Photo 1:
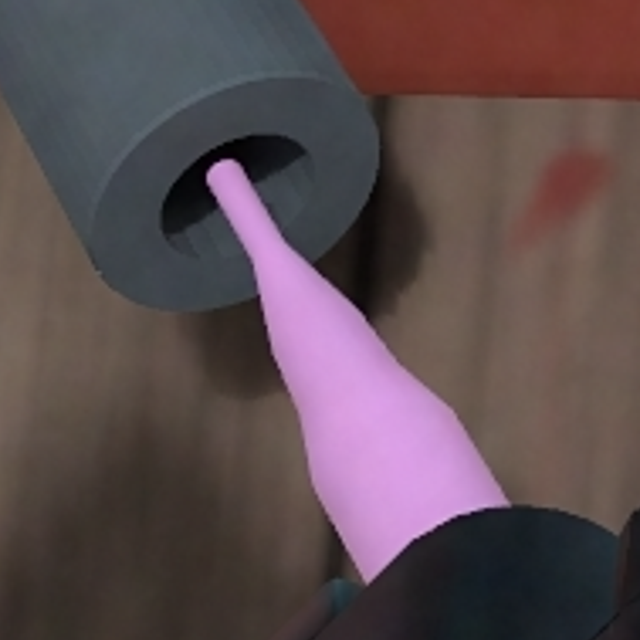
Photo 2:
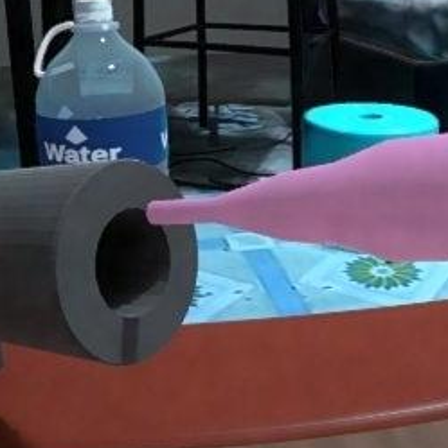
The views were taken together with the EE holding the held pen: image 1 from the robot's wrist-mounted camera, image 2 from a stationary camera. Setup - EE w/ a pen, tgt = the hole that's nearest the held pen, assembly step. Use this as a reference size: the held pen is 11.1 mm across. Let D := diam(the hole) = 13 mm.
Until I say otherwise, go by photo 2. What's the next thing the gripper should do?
Move the pen 5.9 mm down in the image and 0.8 mm toward the camera. Then slide it straight in.
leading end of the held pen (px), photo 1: (223, 173)
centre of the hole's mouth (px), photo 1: (238, 197)
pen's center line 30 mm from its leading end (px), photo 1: (385, 452)
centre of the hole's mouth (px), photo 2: (134, 262)
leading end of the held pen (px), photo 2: (154, 212)
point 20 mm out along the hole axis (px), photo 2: (280, 267)
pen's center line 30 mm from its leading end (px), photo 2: (395, 200)
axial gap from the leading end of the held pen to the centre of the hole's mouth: 2.3 mm
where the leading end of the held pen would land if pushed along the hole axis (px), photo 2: (140, 213)
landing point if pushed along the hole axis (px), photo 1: (212, 154)
